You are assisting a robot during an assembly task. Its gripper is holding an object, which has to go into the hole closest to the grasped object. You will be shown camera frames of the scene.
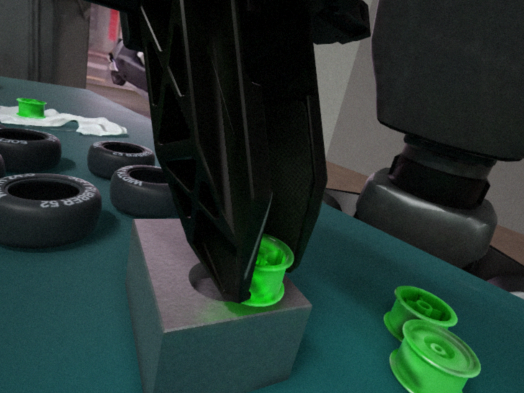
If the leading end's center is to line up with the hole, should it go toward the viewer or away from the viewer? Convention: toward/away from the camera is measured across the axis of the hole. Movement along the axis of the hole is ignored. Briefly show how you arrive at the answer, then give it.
Leading end at (251, 283), hole at (223, 278)
Gap along the axis ≈ 3.4 mm
Pushed straight in, it lands at (248, 292)
Its miss has a component of 7.7 px toward the viewer
Scale that way ≈ 1.92 px/mm
Offset = 7.7 / 1.92 = 4.0 mm
Answer: away
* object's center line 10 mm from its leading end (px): (258, 255)
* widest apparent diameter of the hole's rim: 68 px
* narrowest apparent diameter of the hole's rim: 40 px
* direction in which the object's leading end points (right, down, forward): [-0.22, 0.92, 0.32]
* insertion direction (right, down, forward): [-0.22, 0.93, 0.29]
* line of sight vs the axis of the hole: 56°
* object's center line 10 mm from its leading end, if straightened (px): (258, 254)
